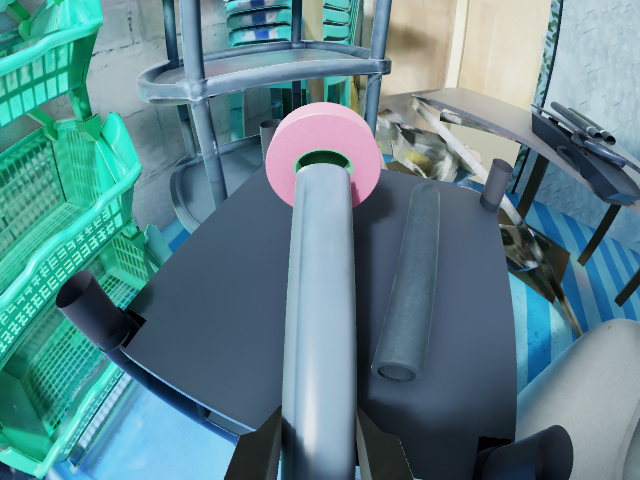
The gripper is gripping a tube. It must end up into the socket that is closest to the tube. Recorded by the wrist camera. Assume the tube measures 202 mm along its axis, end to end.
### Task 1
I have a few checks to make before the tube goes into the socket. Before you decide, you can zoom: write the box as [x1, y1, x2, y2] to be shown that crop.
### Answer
[200, 110, 450, 360]
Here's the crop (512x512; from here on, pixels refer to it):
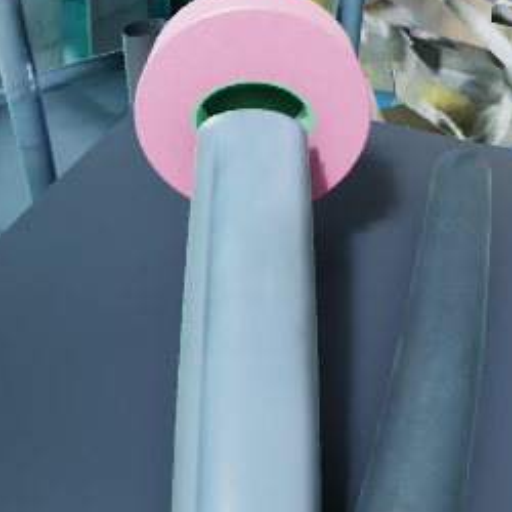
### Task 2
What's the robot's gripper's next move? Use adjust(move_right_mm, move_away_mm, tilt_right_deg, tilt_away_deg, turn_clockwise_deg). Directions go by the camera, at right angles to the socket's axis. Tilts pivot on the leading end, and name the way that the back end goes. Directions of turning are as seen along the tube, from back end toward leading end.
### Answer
adjust(0.1, -1.9, 0, -19, 0)
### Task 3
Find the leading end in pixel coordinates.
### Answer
(252, 136)
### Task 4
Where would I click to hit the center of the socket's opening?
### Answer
(252, 120)
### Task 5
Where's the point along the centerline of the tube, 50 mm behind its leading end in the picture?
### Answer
(249, 284)
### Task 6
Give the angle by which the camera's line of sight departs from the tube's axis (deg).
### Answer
48°
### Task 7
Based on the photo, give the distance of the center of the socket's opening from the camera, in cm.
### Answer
18.3 cm
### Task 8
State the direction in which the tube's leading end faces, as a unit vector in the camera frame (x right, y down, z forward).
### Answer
[0.02, -0.87, 0.49]
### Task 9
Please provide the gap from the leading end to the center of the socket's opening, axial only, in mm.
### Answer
6.5 mm
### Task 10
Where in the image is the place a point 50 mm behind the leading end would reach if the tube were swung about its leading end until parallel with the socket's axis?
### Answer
(251, 242)
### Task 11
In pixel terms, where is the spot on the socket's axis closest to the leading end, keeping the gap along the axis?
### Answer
(252, 130)
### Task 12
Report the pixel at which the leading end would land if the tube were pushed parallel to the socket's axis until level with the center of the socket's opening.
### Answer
(252, 126)
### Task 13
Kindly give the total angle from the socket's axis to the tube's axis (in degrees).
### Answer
19°
